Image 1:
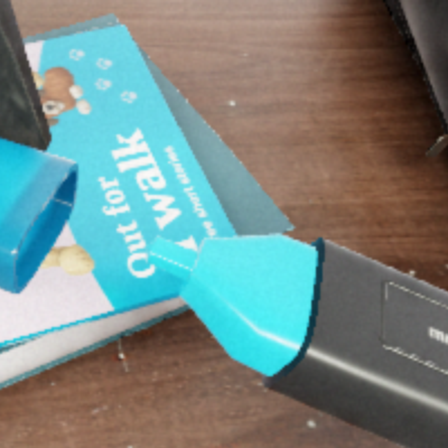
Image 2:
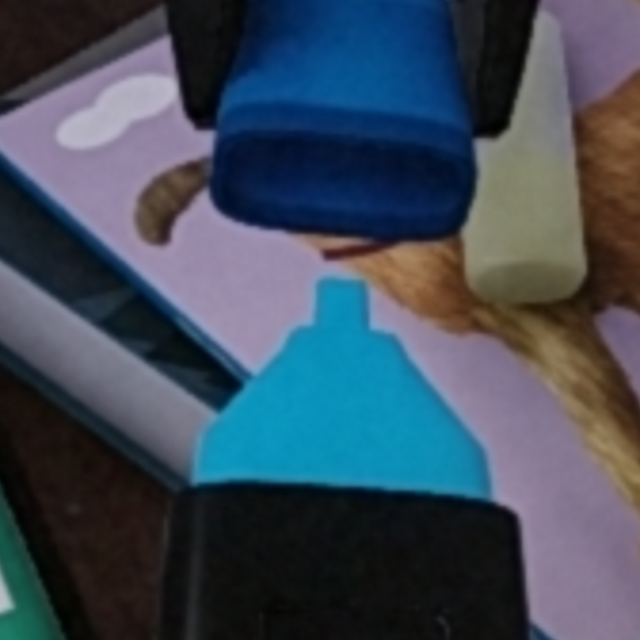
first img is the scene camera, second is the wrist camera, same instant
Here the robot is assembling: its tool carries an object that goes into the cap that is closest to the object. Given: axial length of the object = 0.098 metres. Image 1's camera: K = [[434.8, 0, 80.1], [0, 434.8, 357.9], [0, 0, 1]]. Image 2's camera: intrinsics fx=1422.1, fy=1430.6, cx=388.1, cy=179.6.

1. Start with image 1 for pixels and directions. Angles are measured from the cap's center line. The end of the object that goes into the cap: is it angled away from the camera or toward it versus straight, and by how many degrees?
Toward the camera, 5°
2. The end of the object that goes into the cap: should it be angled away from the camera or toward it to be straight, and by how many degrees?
Away from the camera, 5°
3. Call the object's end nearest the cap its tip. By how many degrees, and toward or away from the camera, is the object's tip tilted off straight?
5 degrees, toward the camera.
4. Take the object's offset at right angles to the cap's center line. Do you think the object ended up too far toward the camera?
Yes
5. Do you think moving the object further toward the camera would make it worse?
Yes
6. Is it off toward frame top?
Yes
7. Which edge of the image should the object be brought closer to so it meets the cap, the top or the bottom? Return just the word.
bottom
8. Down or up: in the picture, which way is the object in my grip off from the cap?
up
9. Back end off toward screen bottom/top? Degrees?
Toward screen bottom, 3°
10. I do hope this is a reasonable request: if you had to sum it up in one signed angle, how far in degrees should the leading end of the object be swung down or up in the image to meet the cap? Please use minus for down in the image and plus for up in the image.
-3°
